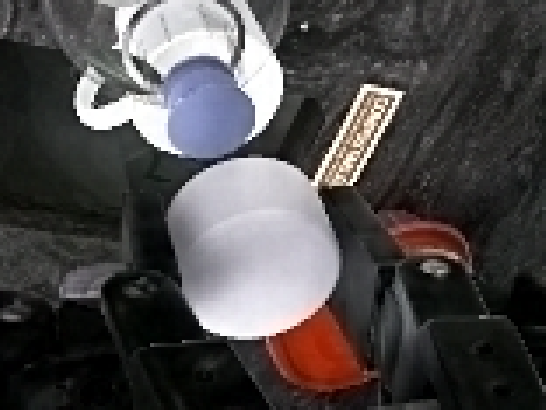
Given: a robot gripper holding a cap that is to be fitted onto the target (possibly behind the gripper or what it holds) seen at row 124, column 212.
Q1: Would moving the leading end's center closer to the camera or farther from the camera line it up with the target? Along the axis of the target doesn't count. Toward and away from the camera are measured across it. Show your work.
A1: Leading end at [243, 223], target at [212, 124]
Gap along the axis ≈ 28.0 mm
Pushed straight on, it lands at [215, 137]
Its miss has a component of 13.7 px farther from the camera
Scale that way ≈ 3.45 px/mm
Offset = 13.7 / 3.45 = 4.0 mm
=> Closer
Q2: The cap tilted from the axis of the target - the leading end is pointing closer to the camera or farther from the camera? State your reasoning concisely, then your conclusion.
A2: Leading end at [243, 223]
10 mm back along its center line: [253, 255]
If it were straight, that would be at [254, 259]
The difference has a component of 4.2 px closer to the camera
At about 3.44 px/mm, that's 4.2 / 3.44 = 1.2 mm
Its rear end leans asin(1.2 / 10) = 7° that way, so its leading end points farther from the camera
=> Farther
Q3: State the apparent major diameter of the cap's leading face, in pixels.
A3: 160 px
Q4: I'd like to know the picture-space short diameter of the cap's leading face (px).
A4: 123 px
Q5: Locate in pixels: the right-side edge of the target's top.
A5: [257, 109]
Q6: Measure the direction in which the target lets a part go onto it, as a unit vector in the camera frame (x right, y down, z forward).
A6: [-0.12, -0.55, 0.82]
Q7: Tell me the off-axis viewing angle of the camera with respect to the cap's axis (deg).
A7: 39°
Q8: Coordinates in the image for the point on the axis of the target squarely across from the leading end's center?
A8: [240, 209]
